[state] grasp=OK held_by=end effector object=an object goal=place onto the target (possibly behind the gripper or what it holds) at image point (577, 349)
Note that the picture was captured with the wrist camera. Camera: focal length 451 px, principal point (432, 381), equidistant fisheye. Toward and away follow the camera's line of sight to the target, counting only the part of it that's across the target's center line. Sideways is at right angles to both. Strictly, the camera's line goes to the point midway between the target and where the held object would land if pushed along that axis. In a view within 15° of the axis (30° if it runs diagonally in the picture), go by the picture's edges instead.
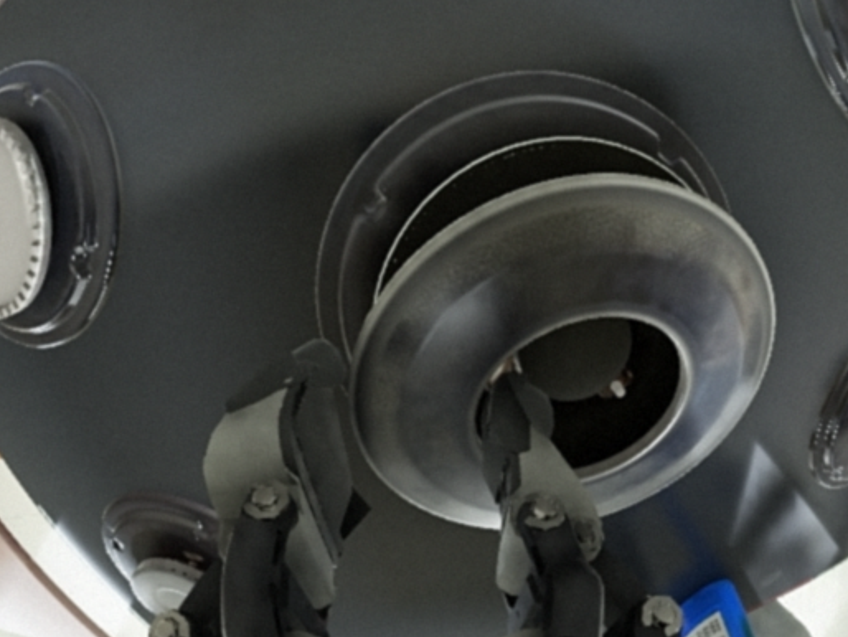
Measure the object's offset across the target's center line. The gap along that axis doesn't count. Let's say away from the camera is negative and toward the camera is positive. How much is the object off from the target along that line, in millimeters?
-4.4 mm
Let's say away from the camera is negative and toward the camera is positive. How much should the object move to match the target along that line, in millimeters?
+4.4 mm
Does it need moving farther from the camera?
No.
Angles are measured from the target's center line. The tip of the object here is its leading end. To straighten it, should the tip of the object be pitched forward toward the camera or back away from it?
The tip should be pitched back away from the camera.
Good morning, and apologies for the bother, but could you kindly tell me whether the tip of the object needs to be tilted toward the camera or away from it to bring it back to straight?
Away
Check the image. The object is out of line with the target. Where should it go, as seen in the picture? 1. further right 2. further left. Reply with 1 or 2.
1
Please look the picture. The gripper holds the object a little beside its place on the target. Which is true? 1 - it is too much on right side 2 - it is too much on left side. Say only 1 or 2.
2
